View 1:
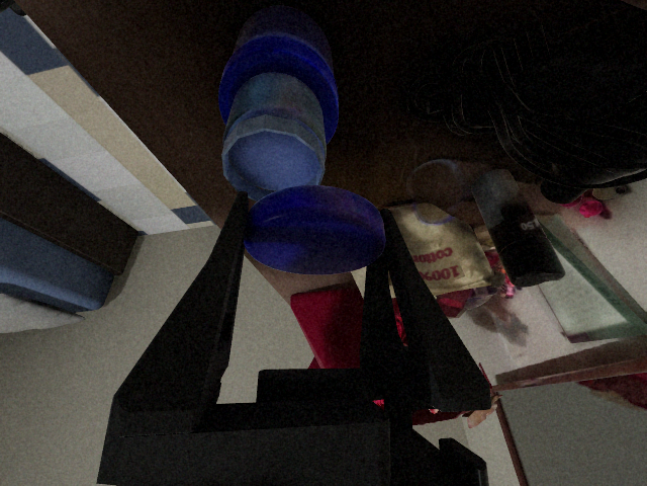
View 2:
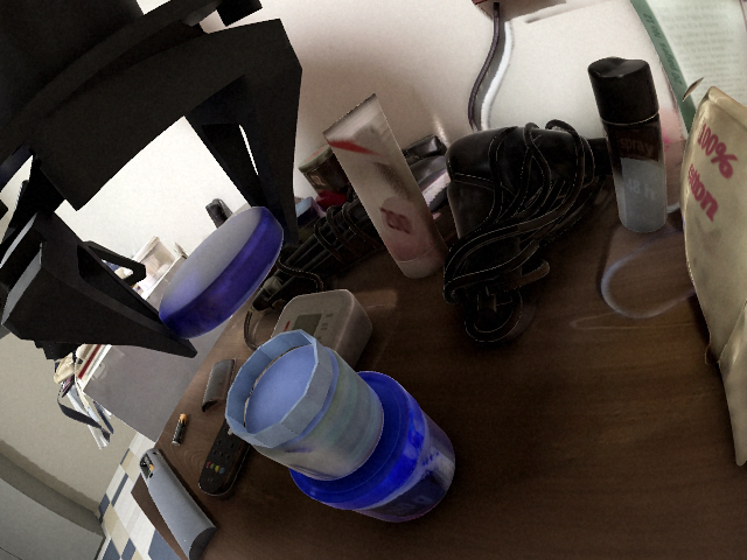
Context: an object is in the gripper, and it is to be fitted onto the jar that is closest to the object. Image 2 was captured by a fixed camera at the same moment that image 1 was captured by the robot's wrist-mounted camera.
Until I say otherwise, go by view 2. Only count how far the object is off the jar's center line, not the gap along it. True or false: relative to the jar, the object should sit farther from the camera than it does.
False

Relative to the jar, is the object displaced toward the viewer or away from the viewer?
Away from the viewer

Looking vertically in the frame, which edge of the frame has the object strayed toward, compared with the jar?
The top edge

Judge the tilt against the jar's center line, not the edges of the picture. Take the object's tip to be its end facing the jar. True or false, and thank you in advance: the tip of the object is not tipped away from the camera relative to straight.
False
